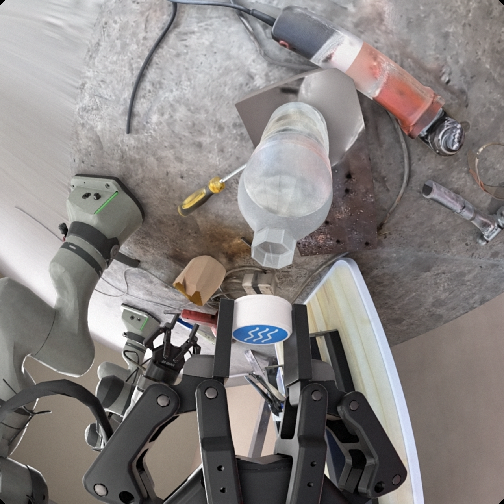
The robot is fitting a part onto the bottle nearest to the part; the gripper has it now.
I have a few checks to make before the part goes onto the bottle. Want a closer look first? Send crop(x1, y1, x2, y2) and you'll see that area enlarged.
crop(190, 200, 350, 360)
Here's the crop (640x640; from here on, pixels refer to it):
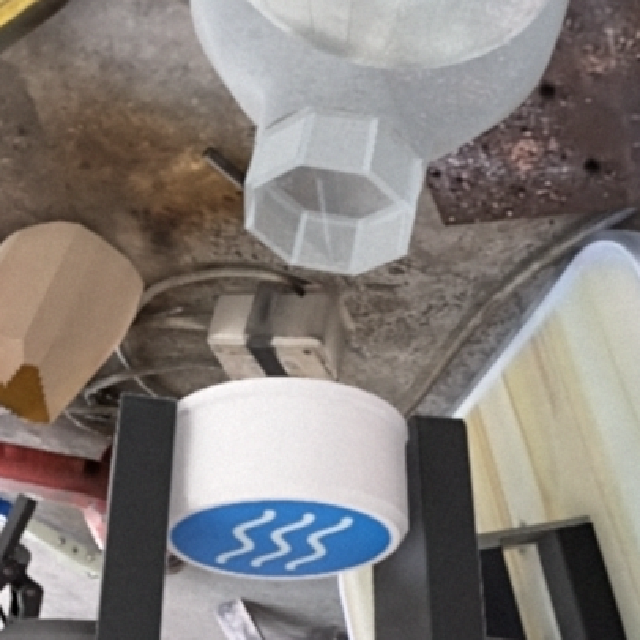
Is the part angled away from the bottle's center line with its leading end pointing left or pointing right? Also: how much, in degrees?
11 deg left
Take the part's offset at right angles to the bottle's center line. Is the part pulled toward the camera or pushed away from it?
pushed
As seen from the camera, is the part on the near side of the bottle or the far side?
far
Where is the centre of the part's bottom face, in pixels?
(282, 440)
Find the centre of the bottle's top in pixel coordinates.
(327, 219)
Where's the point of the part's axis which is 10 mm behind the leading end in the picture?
(282, 512)
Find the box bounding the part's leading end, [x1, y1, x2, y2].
[158, 377, 407, 489]
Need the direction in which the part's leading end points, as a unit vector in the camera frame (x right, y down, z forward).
[0.03, -0.76, 0.65]
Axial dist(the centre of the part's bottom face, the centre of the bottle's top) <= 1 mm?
no
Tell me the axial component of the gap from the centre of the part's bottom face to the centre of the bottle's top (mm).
34.3
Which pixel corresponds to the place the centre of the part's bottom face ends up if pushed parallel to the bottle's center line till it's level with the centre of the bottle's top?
(326, 233)
